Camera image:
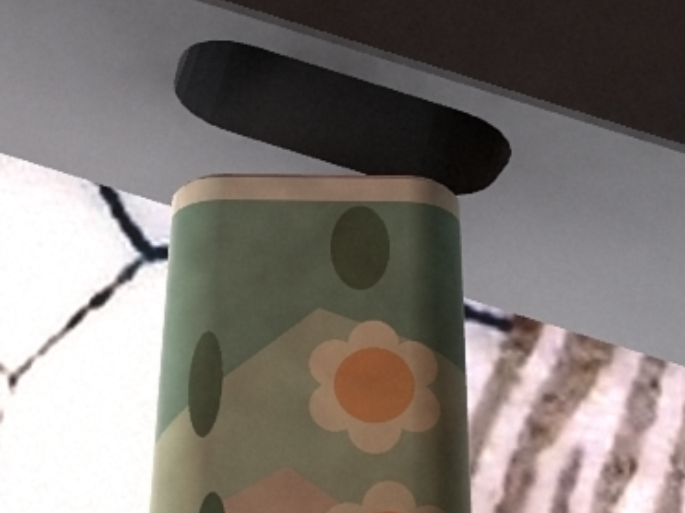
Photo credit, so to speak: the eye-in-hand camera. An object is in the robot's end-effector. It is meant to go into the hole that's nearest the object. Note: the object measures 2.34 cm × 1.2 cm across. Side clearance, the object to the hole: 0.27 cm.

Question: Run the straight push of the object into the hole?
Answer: No. Tilt the object's back end 13° left and 6° away from the camera, pivoting on its leading end. Roll it 12° clockwise, as seen from its back end. Then guide it straight in.

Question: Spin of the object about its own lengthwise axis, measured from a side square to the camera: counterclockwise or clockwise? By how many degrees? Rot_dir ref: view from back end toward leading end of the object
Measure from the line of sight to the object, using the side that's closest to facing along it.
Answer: counterclockwise, 1°
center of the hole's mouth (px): (338, 121)
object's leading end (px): (315, 204)
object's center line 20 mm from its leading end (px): (311, 442)
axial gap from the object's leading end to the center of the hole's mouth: 7.8 mm
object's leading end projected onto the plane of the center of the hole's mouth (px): (338, 122)
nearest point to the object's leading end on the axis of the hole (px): (316, 204)
